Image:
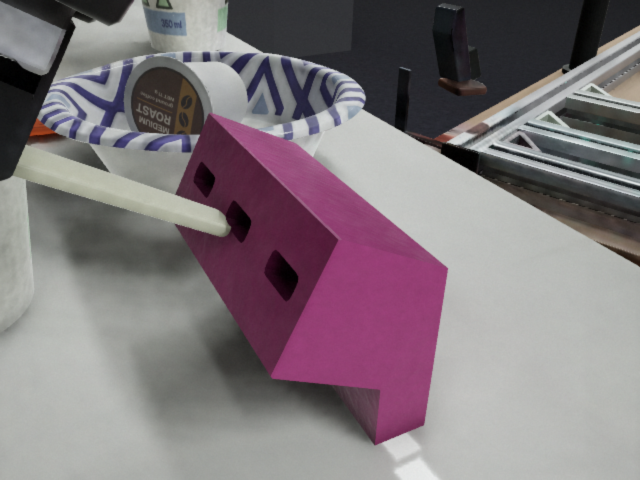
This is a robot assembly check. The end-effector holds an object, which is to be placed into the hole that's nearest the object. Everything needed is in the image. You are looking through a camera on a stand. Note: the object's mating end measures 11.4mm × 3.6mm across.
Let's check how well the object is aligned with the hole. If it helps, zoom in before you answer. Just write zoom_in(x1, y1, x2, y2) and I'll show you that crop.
zoom_in(70, 140, 260, 330)
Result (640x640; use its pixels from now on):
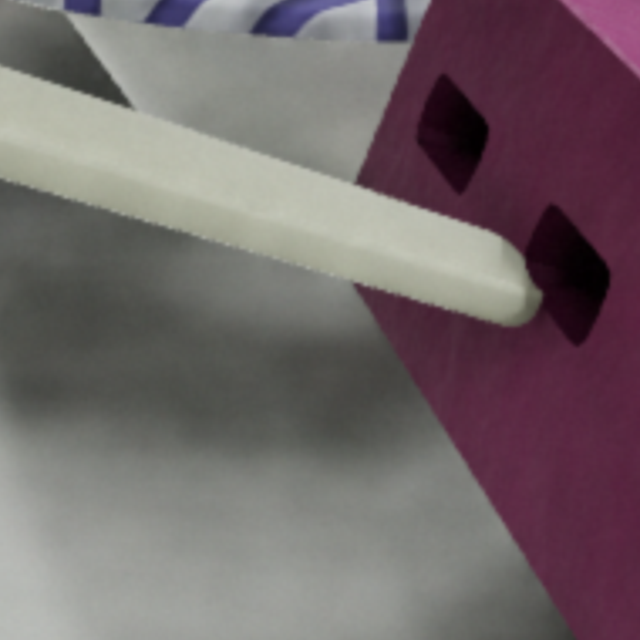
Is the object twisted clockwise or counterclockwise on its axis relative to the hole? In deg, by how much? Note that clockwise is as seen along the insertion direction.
5 degrees clockwise
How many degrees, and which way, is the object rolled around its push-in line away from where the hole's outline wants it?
5° clockwise.
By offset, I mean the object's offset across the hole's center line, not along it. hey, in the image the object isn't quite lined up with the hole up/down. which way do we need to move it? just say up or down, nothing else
up
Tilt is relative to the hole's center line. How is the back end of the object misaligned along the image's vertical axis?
Tilted up
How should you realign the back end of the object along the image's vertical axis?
Tilt it down
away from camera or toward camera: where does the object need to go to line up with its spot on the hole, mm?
toward camera, 5.1 mm
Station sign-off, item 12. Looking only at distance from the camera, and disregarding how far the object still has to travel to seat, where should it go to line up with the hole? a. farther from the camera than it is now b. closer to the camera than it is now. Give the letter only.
b
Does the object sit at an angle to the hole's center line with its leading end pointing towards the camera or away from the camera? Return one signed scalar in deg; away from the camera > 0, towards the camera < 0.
-2
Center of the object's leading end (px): (526, 287)
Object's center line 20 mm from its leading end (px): (297, 214)
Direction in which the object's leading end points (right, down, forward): [0.79, 0.26, 0.55]
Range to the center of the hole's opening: 17.6 cm
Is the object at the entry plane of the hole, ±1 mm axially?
Yes
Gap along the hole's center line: 0.3 mm
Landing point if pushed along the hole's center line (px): (529, 288)
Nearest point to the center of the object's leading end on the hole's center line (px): (561, 272)
